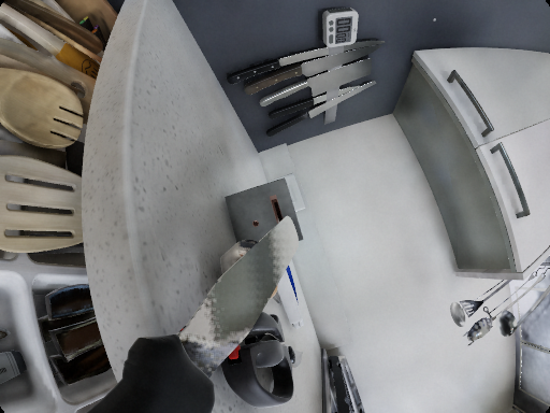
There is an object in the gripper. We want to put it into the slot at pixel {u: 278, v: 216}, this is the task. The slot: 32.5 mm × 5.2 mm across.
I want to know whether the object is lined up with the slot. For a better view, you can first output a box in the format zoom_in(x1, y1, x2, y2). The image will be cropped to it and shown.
zoom_in(200, 160, 370, 330)
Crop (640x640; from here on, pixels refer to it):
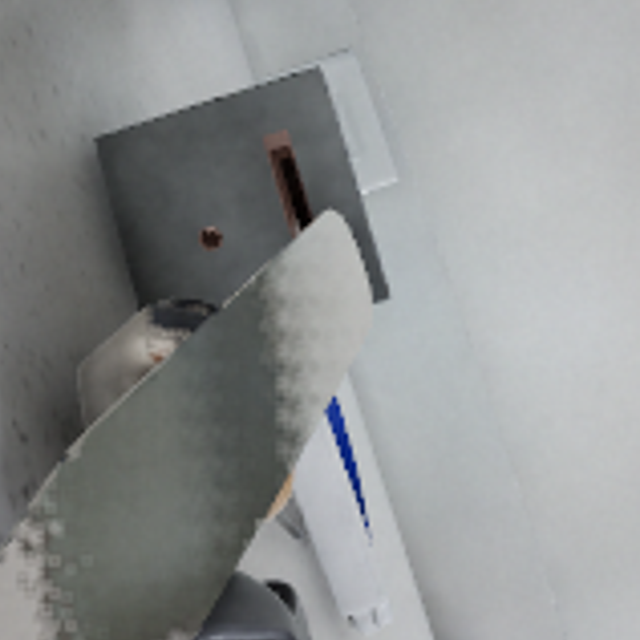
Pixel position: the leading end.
[358, 254]
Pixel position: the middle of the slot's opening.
[298, 212]
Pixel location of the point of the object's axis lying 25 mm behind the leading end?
[331, 292]
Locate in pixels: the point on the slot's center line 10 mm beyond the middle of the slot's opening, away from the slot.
[293, 210]
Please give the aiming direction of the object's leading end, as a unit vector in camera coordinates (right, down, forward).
[0.29, -0.22, 0.93]
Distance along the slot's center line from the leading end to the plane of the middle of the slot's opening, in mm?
Can't tell exactly when looking along the axis: probably 0 to 16 mm. A side view would help.
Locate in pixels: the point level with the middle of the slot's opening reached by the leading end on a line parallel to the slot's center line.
[359, 255]
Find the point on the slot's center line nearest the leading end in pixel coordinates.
[294, 210]
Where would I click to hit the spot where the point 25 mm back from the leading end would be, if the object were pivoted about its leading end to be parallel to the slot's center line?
[352, 254]
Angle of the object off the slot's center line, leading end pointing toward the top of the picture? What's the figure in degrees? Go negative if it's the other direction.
+18
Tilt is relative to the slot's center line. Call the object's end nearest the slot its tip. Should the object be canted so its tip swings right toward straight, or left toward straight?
Left
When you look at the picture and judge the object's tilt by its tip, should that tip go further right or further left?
The tip should go further left.
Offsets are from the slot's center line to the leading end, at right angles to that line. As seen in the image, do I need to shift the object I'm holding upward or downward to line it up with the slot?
upward
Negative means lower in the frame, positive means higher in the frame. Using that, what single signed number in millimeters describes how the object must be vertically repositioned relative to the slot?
+10.1 mm
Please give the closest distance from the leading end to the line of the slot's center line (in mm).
17.6
